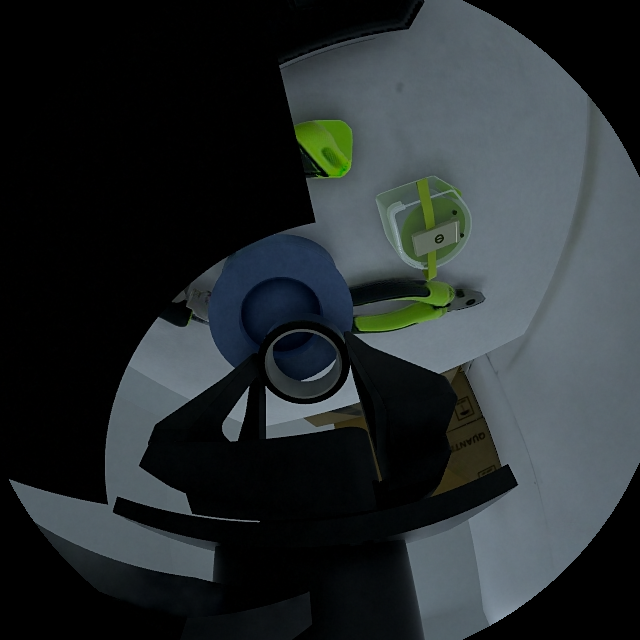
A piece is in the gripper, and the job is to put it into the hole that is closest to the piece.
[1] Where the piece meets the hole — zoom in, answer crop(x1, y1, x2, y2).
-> crop(210, 240, 430, 460)
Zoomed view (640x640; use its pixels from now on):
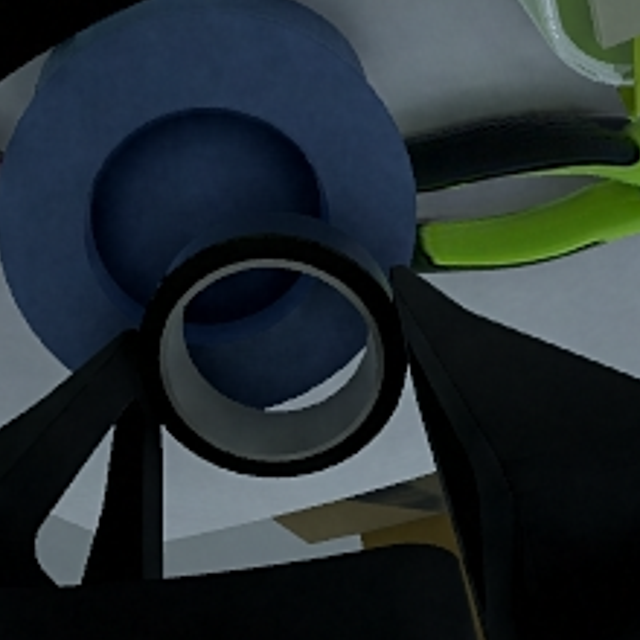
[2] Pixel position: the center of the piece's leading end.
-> (275, 329)
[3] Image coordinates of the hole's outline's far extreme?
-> (229, 342)
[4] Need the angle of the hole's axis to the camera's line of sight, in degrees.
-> 17°
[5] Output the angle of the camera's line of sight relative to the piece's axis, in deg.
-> 23°
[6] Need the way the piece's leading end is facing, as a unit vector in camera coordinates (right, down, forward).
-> [-0.02, -0.26, 0.97]
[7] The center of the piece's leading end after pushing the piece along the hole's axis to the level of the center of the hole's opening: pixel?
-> (271, 317)
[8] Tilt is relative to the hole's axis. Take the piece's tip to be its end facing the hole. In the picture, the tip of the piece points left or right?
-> right
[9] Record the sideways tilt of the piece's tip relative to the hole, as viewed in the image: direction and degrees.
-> Right, 8°
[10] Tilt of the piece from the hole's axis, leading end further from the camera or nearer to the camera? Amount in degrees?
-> Further, 4°
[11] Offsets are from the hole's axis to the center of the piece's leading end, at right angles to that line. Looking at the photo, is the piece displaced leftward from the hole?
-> No
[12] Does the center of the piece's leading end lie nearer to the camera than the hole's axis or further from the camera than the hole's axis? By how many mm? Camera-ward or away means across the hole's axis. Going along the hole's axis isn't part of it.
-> Further, 22 mm
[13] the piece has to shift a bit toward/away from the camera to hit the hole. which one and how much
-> toward, 22 mm
